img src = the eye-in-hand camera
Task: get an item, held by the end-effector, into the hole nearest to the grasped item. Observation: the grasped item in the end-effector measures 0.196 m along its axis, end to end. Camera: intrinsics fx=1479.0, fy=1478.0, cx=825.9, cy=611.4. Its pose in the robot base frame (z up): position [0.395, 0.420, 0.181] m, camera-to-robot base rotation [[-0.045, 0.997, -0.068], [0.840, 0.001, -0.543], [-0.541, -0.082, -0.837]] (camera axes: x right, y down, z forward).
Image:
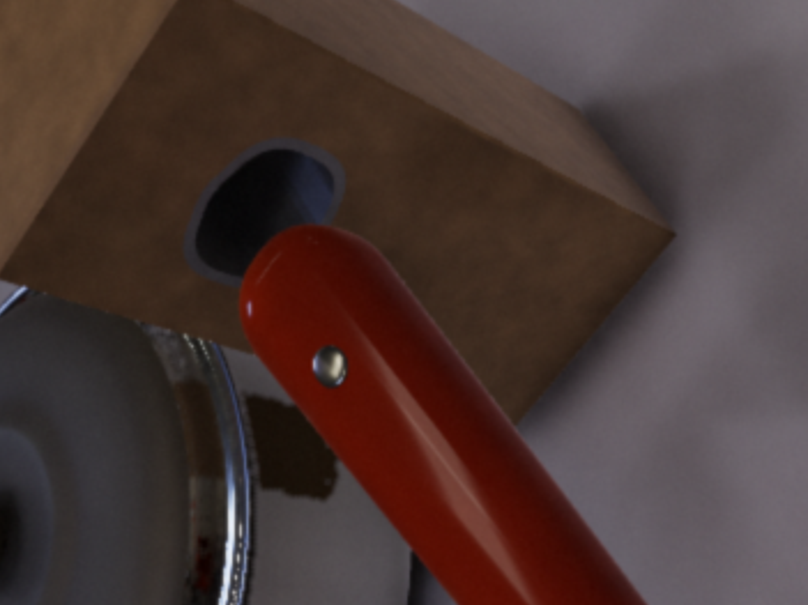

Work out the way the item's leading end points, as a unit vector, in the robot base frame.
[-0.74, -0.60, 0.29]
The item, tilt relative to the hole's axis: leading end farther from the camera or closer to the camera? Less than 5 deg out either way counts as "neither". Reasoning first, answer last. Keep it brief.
If it were straight, the item would be seen about 43° from end-on
It's seen about 59° from end-on
Its rear end leans 59 - 43 = 16° farther from the camera, so its leading end points closer to the camera
Answer: Closer
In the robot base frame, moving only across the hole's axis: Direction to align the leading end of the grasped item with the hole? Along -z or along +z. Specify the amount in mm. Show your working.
Move right ≈ 1.0 mm, along [-0.56, 0.61, -0.57]
Move farther from the camera ≈ 8.2 mm, along [0.39, -0.42, -0.82]
z: 1.0 × -0.57 + 8.2 × -0.82 = -7.3 mm
Answer: -z, 7.3 mm
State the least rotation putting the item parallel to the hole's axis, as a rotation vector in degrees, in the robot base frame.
[11, -12, 4]
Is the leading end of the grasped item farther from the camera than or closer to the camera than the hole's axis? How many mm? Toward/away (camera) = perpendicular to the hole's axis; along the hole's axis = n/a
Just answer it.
Closer, 8.2 mm
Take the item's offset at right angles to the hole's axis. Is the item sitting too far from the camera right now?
No
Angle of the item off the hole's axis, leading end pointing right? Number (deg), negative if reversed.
-7
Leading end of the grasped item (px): (274, 247)
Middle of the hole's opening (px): (265, 215)
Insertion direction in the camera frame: [-0.53, -0.73, 0.42]
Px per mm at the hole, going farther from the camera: 6.5
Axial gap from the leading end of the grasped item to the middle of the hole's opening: 14.3 mm
